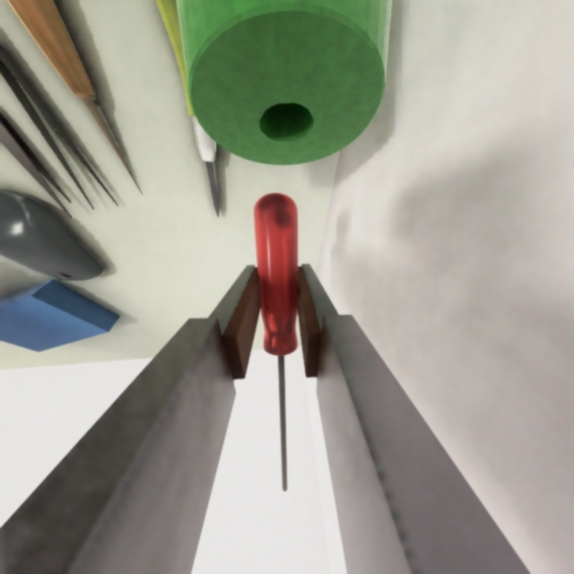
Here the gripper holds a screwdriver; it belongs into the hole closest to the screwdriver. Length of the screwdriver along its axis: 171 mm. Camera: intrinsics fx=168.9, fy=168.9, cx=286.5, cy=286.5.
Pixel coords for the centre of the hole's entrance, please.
[286, 125]
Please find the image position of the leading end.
[275, 194]
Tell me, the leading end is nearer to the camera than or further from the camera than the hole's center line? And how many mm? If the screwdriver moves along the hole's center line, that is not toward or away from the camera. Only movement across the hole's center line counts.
5 mm nearer
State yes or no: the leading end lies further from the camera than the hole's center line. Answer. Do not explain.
No
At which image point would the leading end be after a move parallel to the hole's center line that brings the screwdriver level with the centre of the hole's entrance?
[272, 115]
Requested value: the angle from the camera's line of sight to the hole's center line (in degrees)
59.4
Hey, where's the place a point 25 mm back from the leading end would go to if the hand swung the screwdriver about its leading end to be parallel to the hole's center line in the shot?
[278, 258]
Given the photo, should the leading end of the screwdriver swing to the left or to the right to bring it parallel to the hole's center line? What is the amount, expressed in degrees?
0.6° left
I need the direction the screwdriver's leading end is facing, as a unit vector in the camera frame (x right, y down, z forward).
[-0.02, -0.97, -0.23]
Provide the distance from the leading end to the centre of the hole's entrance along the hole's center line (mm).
26
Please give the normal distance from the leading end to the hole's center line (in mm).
7
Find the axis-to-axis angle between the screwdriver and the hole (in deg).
0.7
